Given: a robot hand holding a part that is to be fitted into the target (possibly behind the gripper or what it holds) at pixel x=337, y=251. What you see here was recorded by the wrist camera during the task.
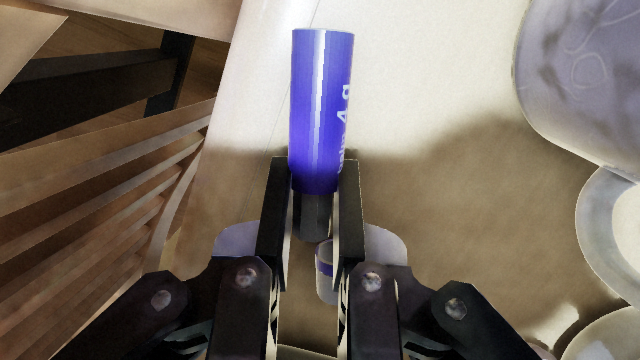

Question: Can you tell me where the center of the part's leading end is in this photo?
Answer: [311, 232]
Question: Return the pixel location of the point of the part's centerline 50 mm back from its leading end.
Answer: [320, 85]
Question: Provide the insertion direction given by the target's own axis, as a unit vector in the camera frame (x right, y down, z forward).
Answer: [0.02, 0.91, 0.40]
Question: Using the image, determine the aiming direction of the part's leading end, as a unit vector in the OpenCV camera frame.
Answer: [-0.07, 0.94, 0.34]
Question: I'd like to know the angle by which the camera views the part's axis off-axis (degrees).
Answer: 61 deg
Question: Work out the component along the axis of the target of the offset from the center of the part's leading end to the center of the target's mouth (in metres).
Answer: 0.0152 m
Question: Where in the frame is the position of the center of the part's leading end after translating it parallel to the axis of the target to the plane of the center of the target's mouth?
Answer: [312, 267]
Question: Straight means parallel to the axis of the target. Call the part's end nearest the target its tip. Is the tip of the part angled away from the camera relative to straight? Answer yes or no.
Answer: no
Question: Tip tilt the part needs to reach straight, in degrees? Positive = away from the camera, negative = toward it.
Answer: +4°
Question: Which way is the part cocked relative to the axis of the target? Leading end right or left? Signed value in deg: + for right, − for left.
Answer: -5
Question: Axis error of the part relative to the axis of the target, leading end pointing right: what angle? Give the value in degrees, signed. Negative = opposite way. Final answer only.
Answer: -5
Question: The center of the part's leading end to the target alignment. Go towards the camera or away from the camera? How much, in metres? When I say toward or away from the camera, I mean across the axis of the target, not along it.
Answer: away, 0.0098 m
